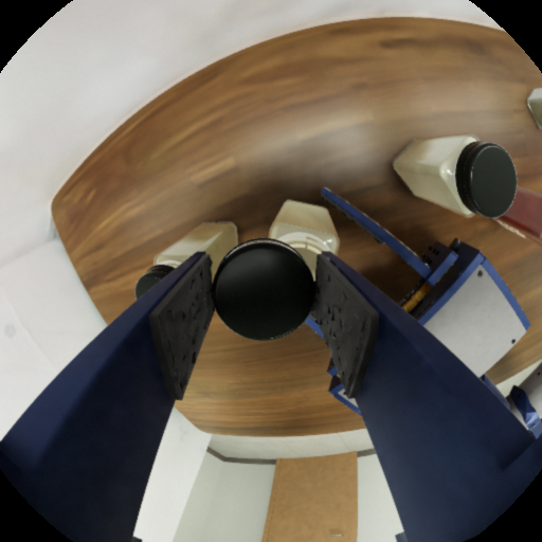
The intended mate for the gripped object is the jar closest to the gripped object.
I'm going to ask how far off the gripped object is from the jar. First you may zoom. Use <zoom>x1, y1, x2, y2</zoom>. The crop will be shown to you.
<zoom>140, 170, 380, 410</zoom>
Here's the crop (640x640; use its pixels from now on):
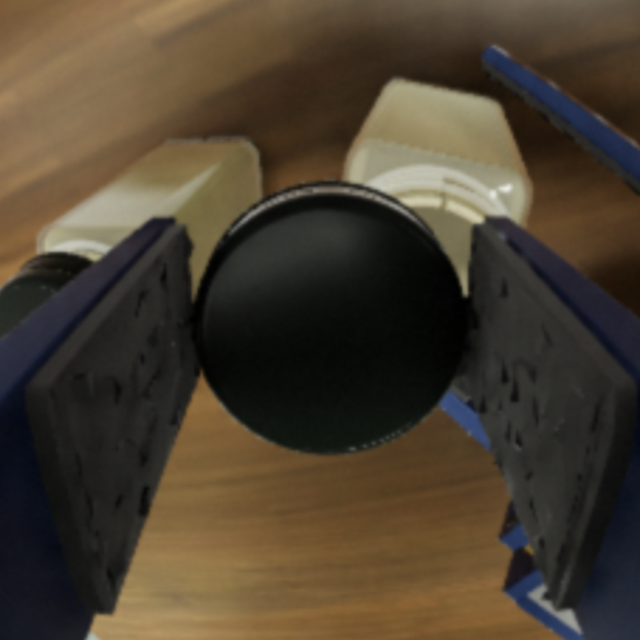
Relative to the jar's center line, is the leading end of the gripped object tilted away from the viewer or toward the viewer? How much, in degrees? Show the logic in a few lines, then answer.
If it were straight, the gripped object would be seen about 32° from end-on
It's seen about 17° from end-on
Its back end leans 32 - 17 = 15° toward the viewer, so its leading end points away from the viewer
So: Away, 15°
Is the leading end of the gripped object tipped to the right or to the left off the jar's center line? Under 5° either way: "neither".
Left
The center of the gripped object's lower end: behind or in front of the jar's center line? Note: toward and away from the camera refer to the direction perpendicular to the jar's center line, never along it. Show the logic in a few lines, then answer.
Leading end at (329, 309), jar at (421, 286)
Gap along the axis ≈ 17.4 mm
Pushed straight on, it lands at (346, 262)
Its miss has a component of 6.9 px toward the viewer
Scale that way ≈ 4.8 px/mm
Offset = 6.9 / 4.8 = 1.4 mm
So: In front
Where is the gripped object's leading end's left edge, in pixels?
(202, 286)
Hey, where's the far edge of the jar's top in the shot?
(401, 363)
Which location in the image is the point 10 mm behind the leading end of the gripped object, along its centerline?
(330, 330)
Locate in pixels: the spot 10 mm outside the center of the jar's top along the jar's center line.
(418, 313)
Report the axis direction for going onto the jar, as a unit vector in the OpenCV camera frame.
[0.15, -0.45, 0.88]
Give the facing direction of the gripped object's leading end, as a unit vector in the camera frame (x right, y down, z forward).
[-0.05, -0.23, 0.97]
